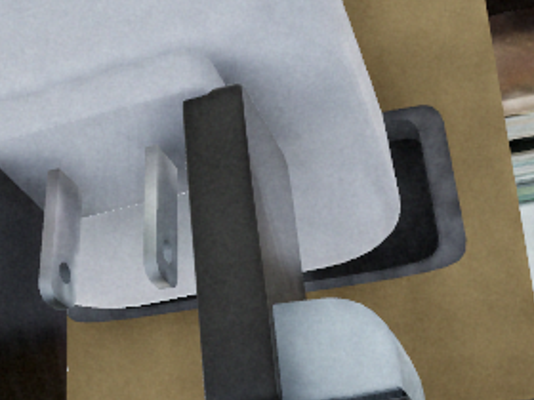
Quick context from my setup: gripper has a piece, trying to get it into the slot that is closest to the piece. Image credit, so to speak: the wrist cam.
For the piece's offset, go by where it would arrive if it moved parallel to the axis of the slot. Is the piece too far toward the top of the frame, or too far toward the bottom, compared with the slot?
Too far toward the bottom
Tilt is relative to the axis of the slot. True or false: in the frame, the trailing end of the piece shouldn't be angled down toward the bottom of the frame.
False
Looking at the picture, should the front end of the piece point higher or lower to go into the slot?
higher
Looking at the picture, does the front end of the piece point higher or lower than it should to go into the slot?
lower
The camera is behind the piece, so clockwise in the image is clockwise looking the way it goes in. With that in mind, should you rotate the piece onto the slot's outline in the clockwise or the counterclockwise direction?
Rotate it in the clockwise direction.
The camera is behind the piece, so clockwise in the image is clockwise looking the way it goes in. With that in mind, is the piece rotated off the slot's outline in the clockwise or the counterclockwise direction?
It's rotated off in the counterclockwise direction.
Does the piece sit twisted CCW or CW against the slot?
It sits twisted 2° CCW.
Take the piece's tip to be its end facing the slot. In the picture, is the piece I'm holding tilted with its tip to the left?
No
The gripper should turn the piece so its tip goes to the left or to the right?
So the tip goes to the left.
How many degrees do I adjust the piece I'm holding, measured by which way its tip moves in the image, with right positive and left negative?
-5°
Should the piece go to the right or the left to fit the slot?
It should go to the right.
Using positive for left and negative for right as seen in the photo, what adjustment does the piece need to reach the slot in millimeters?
-1 mm
